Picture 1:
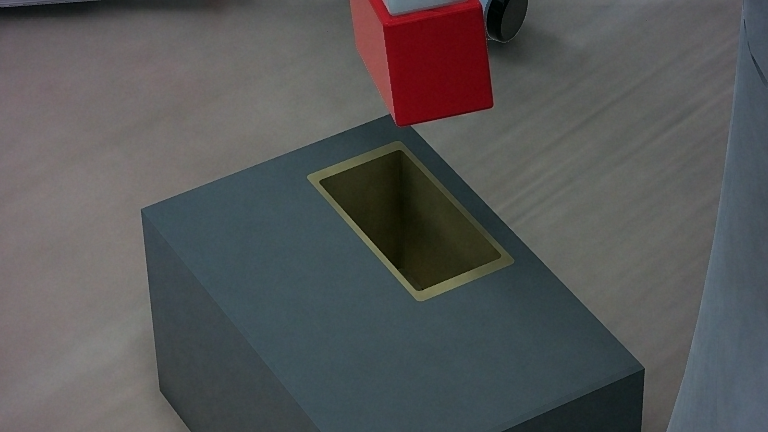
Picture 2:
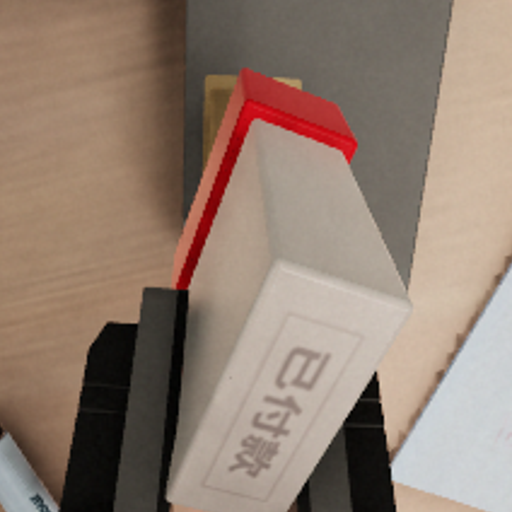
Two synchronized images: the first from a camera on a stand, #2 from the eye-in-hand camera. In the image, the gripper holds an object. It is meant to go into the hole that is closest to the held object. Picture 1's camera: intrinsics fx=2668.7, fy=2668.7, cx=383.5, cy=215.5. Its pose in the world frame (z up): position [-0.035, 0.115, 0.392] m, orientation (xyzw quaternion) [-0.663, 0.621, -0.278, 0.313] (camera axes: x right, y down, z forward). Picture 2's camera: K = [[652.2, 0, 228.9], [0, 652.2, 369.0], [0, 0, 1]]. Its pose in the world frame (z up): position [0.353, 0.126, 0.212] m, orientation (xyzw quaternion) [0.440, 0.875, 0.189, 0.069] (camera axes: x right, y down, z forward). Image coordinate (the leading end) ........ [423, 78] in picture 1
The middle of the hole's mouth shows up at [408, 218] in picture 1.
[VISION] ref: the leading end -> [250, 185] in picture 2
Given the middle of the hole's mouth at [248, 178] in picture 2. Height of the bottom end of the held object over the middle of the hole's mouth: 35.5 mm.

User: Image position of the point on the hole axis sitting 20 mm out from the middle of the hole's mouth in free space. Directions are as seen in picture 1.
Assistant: [407, 139]
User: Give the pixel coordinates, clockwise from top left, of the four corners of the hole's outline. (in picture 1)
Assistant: [317, 181], [400, 148], [503, 256], [417, 292]
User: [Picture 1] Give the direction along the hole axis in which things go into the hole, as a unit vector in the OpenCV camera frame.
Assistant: [0.02, 0.76, 0.65]
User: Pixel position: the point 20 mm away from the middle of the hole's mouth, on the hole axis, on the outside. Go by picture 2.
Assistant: [255, 189]
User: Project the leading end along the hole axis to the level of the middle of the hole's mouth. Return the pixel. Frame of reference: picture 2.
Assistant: [239, 166]
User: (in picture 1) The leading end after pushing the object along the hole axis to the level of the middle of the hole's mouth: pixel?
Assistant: [425, 221]
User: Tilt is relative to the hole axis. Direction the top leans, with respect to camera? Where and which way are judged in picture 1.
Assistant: Away from the camera.
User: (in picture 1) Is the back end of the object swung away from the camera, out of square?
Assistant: Yes
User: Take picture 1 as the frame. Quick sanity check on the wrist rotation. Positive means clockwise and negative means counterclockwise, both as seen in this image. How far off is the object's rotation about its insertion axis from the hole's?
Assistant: 17°
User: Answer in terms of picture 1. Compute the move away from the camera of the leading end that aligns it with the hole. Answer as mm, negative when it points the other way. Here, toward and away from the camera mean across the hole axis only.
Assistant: 1.2
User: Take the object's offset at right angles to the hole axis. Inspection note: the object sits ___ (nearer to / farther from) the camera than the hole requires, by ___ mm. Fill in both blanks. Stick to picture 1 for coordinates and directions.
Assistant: Nearer to, 1.2 mm
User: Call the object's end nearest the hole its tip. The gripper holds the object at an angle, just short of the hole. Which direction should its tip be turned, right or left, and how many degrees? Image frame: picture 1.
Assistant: Left, 6 degrees
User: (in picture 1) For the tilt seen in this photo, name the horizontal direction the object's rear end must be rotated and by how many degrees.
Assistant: Right, 6°
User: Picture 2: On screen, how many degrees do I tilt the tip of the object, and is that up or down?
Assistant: 14°, down
